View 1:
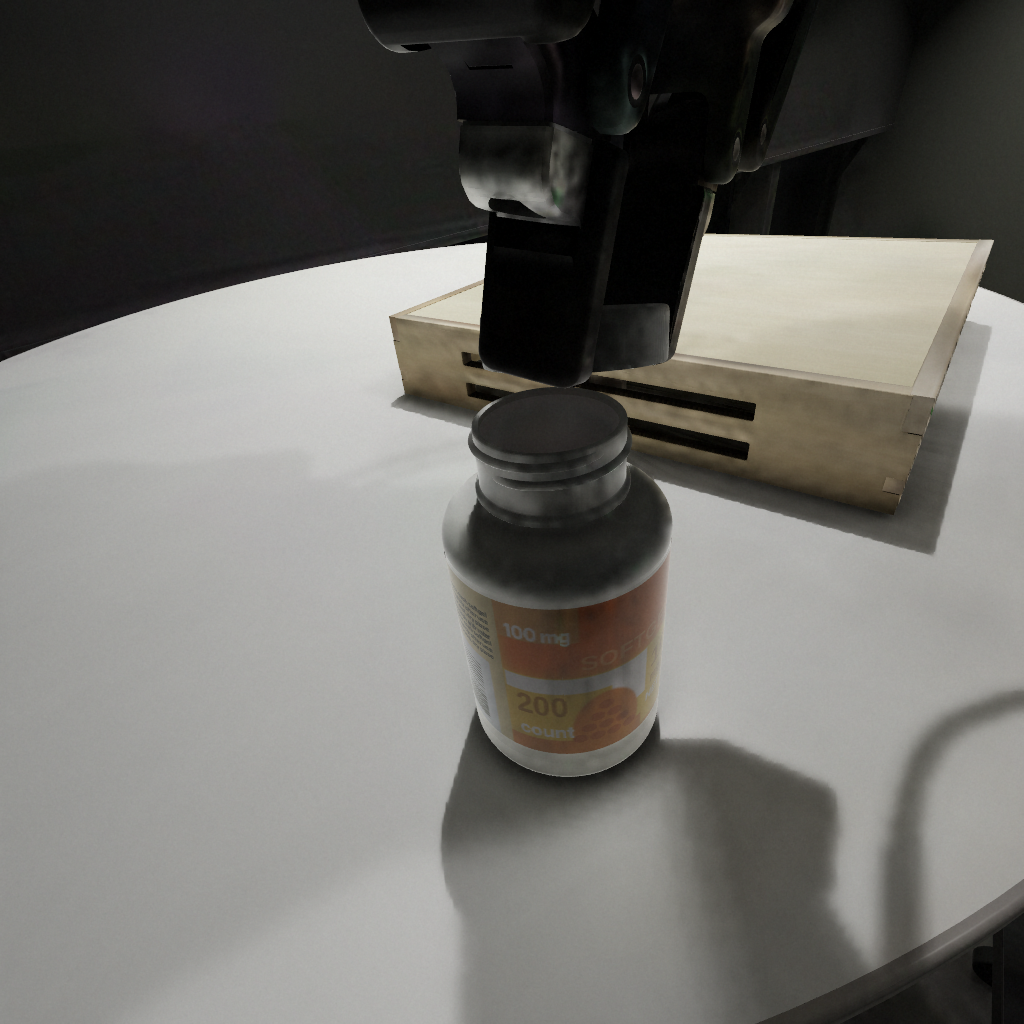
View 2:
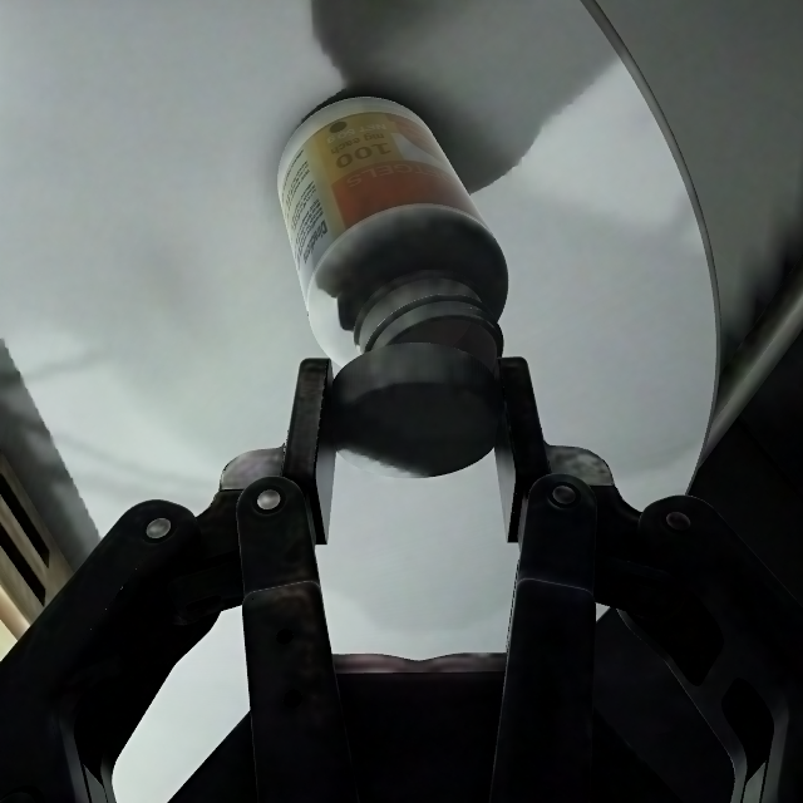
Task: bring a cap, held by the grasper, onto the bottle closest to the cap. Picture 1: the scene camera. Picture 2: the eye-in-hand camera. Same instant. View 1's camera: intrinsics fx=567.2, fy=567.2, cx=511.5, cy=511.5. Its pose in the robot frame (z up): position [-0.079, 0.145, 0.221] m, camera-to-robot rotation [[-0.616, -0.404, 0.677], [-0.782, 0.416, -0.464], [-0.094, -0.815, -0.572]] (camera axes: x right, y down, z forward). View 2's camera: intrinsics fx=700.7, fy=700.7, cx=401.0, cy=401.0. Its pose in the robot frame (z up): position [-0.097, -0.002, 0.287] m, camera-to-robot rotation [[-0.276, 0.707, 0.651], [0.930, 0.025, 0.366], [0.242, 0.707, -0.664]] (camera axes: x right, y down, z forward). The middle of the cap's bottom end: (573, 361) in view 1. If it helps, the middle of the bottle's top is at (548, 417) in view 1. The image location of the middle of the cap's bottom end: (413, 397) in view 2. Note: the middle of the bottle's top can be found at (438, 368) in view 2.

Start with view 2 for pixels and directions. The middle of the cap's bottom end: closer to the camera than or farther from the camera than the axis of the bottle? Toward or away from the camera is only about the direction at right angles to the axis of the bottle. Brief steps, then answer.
View 2: leading end at (413, 397), bottle at (438, 368)
View 1: leading end at (573, 361), bottle at (548, 417)
Let g be the gap along the axis, d the offset away from view 2's camera, and s the offset to the right in view 2
s ≈ -8.2 mm
In view 2 it looks 4.2 mm out along the axis: 0.73 g + 0.68 d + 0.02 s = 4.2
In view 1 it looks 6.4 mm across the axis (right is positive): -0.95 d - 0.31 s = 6.4
Solving: g = 9.8 mm, d = -4.1 mm
Final answer: Closer
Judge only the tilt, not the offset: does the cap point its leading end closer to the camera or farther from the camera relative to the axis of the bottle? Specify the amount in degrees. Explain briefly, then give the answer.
Leading end at (413, 397)
10 mm back along its center line: (414, 432)
If it were straight, that would be at (424, 428)
The difference has a component of 1.4 px farther from the camera
At about 2.72 px/mm, that's 1.4 / 2.72 = 0.5 mm
Its tail end leans asin(0.5 / 10) = 3° that way, so its leading end points closer to the camera
Final answer: Closer, 3°
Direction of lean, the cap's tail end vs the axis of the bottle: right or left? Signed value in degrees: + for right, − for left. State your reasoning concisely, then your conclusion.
Leading end at (413, 397)
10 mm back along its center line: (414, 432)
If it were straight, that would be at (424, 428)
The difference has a component of 10.6 px left
At about 4.31 px/mm, that's 10.6 / 4.31 = 2.5 mm
Its tail end leans asin(2.5 / 10) = 14° that way, so its leading end points right
Final answer: -14
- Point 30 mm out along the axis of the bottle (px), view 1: (539, 275)
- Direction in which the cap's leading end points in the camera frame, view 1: [0.06, 0.93, 0.35]
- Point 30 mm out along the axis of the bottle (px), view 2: (474, 458)
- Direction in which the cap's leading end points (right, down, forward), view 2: [-0.02, -0.80, 0.60]
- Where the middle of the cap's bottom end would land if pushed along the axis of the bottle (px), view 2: (403, 370)
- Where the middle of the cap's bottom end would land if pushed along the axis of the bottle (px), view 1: (575, 402)
